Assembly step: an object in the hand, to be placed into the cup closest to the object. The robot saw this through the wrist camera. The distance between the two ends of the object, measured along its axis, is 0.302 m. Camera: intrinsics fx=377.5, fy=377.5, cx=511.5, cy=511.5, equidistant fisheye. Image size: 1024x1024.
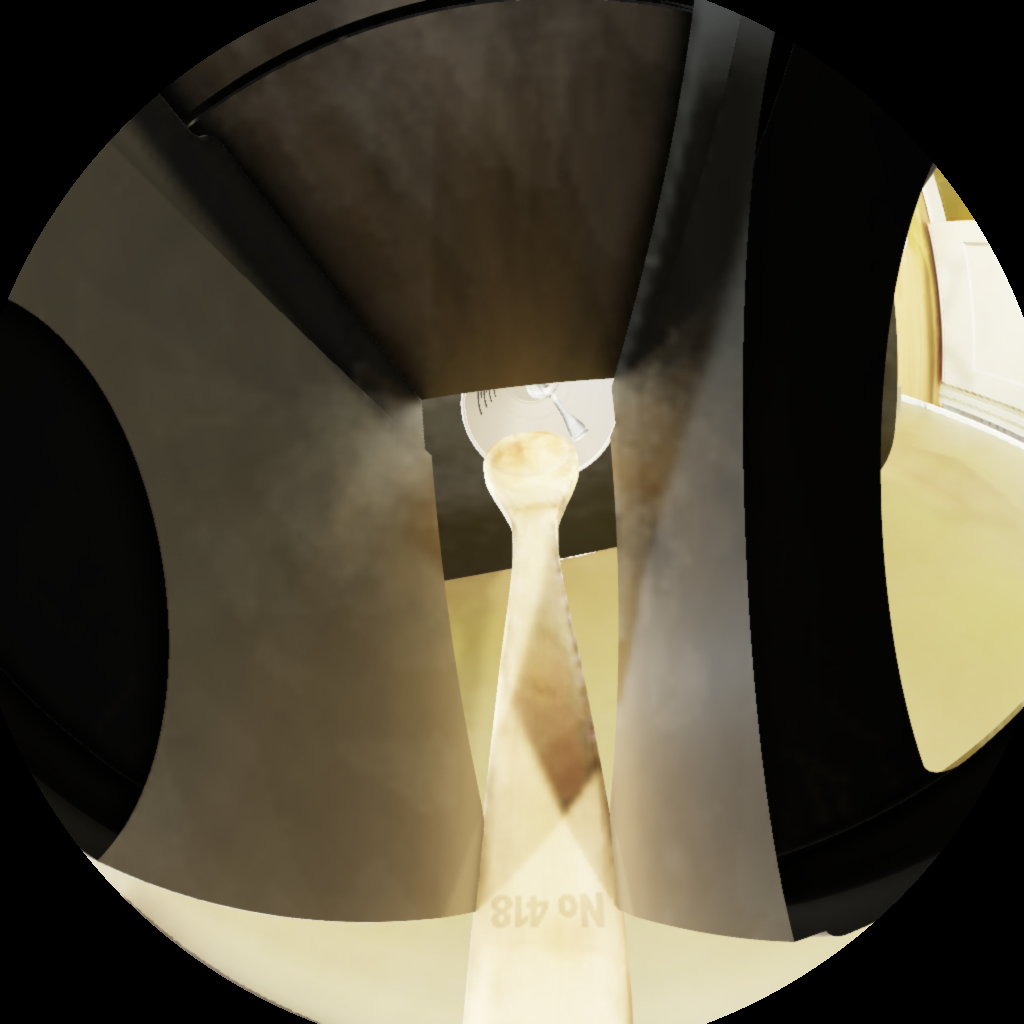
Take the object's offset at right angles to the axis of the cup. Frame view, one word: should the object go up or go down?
up
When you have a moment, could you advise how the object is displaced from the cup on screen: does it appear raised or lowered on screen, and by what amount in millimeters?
Lowered, 16.8 mm
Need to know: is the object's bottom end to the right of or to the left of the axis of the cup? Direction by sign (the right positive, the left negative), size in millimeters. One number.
-8.6
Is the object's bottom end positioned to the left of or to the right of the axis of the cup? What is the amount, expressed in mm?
left, 8.6 mm
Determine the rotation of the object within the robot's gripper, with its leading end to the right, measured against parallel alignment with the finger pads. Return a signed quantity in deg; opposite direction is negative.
-1
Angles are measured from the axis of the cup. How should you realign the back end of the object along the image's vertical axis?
Tilt it up
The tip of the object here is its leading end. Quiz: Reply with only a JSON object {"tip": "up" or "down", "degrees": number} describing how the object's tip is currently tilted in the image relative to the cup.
{"tip": "up", "degrees": 2}
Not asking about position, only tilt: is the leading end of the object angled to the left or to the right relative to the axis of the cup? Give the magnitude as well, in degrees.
right, 1 degree
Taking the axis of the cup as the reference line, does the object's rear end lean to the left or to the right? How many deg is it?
left, 1 degree
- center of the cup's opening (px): (542, 405)
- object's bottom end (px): (528, 436)
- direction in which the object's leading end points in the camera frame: [0.02, -0.46, 0.89]
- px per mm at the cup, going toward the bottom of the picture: 1.6
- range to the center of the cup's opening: 22.9 cm
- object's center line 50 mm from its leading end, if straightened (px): (531, 462)
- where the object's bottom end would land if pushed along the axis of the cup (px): (527, 432)
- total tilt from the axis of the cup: 2 degrees
